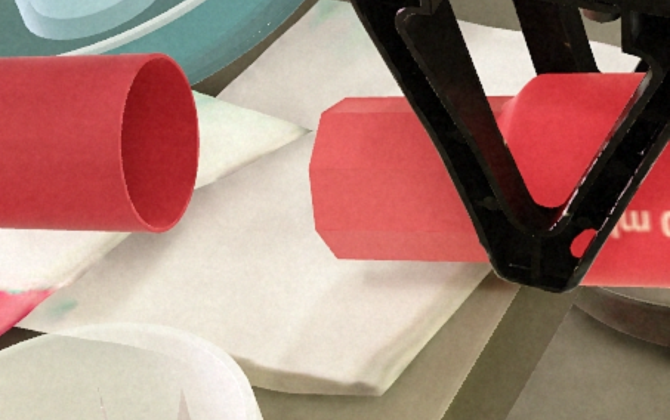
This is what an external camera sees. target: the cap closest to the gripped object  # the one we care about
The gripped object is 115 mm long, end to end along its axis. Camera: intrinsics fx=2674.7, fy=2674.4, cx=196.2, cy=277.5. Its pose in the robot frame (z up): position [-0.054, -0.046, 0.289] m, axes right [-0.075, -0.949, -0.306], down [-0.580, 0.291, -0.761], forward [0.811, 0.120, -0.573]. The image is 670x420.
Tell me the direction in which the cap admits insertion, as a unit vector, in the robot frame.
[0.43, 0.90, 0.04]
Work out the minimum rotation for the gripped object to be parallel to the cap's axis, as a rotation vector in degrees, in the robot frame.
[0, 0, 1]
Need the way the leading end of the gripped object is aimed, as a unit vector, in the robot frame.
[0.44, 0.90, 0.03]
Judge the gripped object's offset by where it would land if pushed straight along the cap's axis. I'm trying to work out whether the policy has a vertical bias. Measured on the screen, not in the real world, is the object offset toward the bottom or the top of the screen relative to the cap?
Bottom
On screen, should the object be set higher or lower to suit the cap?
higher
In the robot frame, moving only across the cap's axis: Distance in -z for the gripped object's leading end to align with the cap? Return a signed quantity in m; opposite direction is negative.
0.006
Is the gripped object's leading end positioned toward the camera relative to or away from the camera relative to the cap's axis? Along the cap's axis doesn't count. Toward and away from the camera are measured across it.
Toward
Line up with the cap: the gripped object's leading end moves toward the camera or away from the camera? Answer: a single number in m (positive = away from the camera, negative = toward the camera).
0.017
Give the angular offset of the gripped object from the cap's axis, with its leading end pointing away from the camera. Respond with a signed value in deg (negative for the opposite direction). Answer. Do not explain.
1
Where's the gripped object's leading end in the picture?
x=341, y=178
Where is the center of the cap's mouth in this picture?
x=160, y=143
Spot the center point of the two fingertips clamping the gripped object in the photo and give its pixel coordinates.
x=569, y=216
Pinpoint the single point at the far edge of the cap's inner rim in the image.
x=197, y=143
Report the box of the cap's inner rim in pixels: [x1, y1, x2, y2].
[121, 58, 197, 227]
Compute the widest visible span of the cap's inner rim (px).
170 px
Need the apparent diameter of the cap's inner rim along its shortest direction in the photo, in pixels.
76 px
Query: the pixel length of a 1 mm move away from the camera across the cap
2.4
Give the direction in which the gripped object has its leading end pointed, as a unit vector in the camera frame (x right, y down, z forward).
[-0.89, -0.02, 0.45]
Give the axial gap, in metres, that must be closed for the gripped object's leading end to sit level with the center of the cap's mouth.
0.044 m
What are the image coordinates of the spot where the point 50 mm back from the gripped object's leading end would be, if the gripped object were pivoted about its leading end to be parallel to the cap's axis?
x=618, y=179
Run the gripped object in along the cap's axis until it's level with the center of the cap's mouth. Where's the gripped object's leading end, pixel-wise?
x=118, y=176
